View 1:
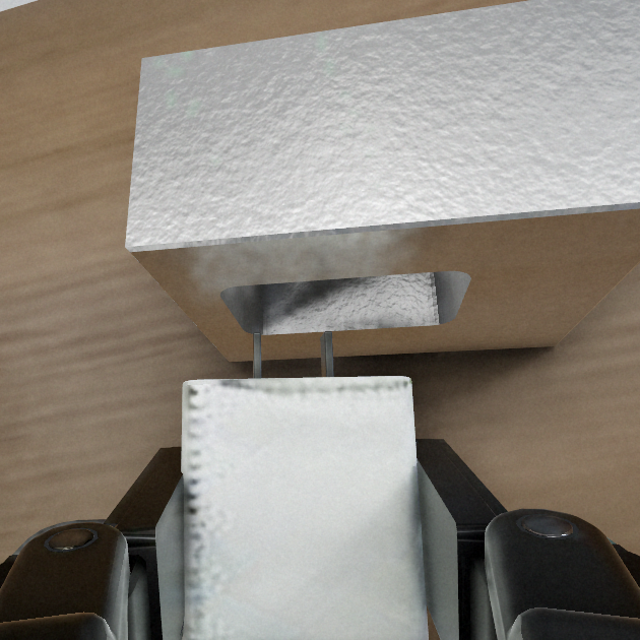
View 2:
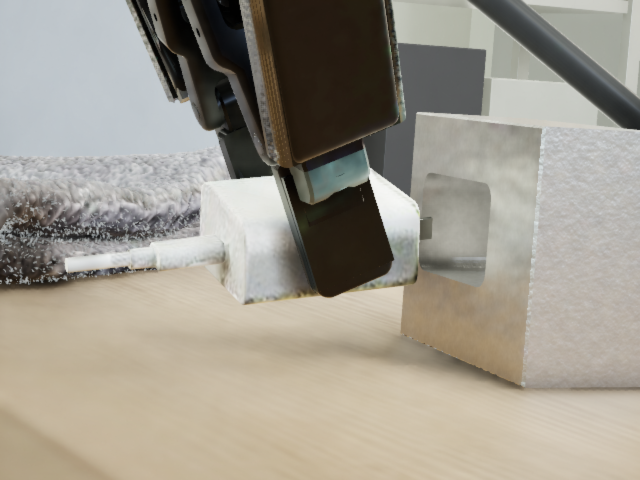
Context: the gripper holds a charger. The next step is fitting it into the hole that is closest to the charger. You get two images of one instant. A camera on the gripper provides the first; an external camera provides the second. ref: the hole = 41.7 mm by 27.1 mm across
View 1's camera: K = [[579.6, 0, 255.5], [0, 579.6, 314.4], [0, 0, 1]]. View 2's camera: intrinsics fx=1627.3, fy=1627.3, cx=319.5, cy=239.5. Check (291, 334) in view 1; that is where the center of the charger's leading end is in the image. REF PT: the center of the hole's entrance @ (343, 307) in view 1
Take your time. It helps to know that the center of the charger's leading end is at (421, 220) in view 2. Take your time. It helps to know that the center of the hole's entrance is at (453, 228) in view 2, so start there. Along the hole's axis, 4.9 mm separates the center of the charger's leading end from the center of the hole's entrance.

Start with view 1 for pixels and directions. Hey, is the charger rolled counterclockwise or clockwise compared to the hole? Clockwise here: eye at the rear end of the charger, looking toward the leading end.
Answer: Clockwise
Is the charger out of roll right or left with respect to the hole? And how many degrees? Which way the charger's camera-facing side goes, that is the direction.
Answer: Right, 12 degrees
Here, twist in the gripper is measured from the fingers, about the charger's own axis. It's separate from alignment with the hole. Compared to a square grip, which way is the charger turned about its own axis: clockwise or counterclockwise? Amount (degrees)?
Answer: Clockwise, 5 degrees
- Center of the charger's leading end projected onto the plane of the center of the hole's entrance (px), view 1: (290, 309)
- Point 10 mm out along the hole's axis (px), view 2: (418, 227)
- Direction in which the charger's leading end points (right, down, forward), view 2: [0.94, -0.10, 0.33]
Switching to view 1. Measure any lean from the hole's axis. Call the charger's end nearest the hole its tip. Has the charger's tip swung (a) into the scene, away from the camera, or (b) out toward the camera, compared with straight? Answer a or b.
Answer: b
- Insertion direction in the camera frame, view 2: [0.93, 0.03, 0.35]
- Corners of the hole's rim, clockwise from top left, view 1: (214, 287), (474, 269), (453, 324), (247, 335)
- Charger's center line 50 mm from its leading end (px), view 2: (245, 239)
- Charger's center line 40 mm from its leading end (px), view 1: (298, 569)
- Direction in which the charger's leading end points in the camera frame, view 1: [-0.02, -0.98, 0.21]
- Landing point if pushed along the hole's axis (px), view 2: (438, 220)
